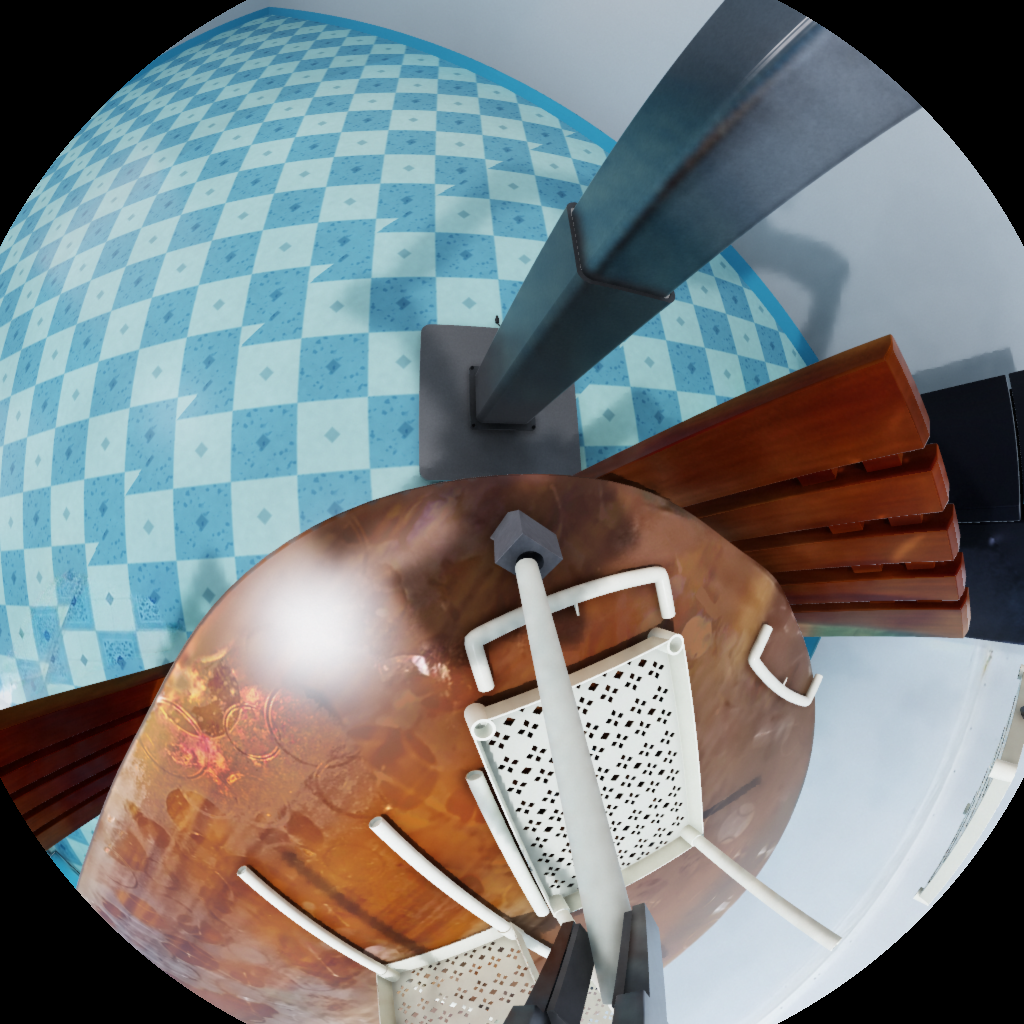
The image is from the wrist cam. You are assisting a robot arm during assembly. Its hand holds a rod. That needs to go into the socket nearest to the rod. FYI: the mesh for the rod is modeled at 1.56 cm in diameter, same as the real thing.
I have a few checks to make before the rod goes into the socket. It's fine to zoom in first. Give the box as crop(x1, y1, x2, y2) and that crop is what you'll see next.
crop(460, 520, 570, 630)
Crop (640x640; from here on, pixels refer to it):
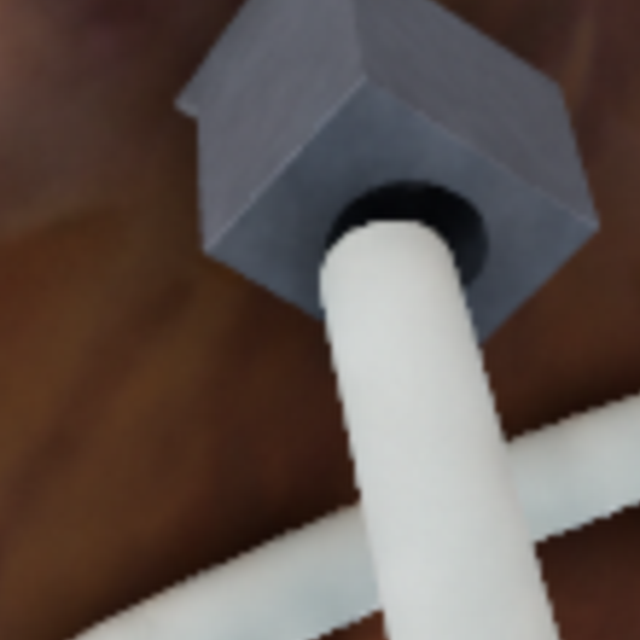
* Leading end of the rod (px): (387, 275)
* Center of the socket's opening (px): (406, 248)
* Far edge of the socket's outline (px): (416, 312)
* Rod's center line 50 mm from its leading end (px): (455, 564)
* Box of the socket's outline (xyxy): [324, 181, 488, 313]
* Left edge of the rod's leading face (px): (320, 287)
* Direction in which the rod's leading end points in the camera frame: [-0.10, -0.46, 0.88]
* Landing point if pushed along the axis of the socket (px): (383, 252)
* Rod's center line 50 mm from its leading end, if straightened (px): (430, 575)

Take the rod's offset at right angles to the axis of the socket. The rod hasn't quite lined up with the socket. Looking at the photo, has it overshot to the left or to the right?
It has overshot to the left.

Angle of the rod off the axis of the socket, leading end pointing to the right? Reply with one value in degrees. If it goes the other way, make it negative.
-3
